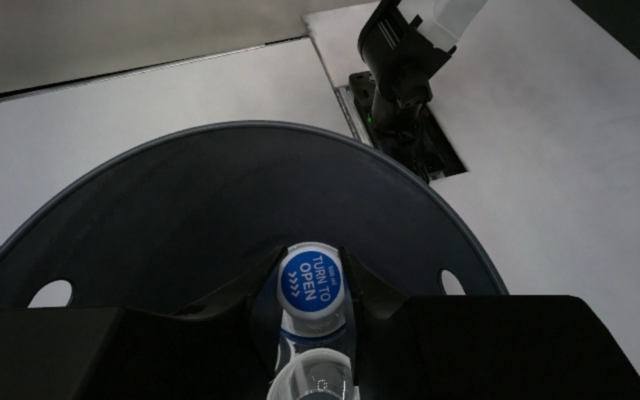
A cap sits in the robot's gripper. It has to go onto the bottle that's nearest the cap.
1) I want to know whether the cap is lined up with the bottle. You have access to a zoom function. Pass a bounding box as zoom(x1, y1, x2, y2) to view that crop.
zoom(240, 200, 400, 360)
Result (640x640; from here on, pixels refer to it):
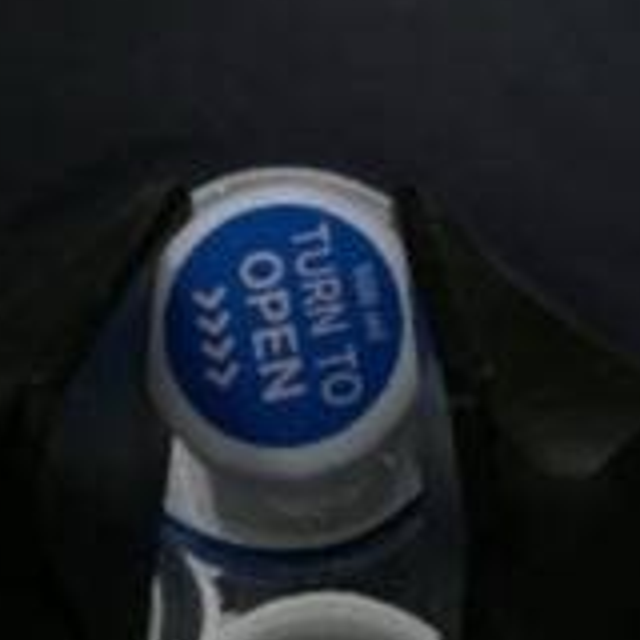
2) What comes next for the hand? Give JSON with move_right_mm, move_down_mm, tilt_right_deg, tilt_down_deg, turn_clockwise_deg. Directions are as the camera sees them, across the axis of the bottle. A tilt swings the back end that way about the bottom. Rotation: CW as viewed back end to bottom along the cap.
{"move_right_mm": -3.4, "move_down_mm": -9.2, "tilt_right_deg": 1, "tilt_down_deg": 1, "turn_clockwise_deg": 0}
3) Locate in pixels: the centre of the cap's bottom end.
(292, 351)
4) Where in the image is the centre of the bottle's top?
(265, 275)
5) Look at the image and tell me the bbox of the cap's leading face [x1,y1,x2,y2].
[157, 218, 429, 498]
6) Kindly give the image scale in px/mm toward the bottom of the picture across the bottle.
8.4
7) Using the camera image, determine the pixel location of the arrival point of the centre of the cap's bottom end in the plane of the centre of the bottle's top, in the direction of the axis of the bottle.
(293, 354)
